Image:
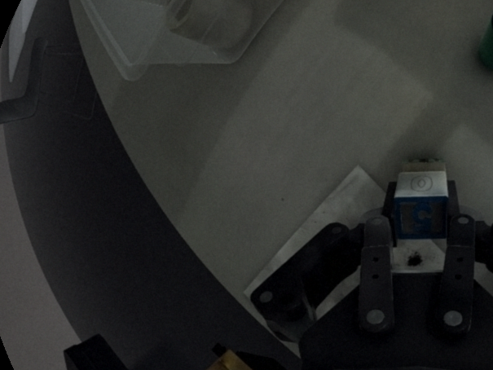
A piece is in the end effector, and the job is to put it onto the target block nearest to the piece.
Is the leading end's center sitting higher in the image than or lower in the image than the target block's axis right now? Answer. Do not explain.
Lower
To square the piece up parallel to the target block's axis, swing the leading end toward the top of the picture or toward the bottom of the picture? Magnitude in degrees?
21° down
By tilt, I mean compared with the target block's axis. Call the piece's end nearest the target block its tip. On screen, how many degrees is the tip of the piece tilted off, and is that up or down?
21°, up
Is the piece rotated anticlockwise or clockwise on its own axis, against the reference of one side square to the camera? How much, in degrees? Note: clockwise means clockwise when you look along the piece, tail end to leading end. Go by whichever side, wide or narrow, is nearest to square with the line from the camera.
4° anticlockwise
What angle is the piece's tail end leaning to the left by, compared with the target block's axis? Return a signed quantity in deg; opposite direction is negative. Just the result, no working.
0
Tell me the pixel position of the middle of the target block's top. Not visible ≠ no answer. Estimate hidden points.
[424, 184]
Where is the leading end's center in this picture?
[423, 192]
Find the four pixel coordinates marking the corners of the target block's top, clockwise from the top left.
[400, 163], [445, 161], [446, 206], [403, 207]
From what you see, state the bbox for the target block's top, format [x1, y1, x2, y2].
[400, 161, 446, 207]
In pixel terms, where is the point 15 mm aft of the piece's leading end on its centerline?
[422, 205]
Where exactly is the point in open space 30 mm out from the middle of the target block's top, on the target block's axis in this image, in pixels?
[423, 193]
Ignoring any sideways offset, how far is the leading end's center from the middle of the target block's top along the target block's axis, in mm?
Can't tell exactly from nearly end-on: roughly 0 to 16 mm. A side view would help.
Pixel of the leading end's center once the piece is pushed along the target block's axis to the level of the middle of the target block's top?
[423, 189]
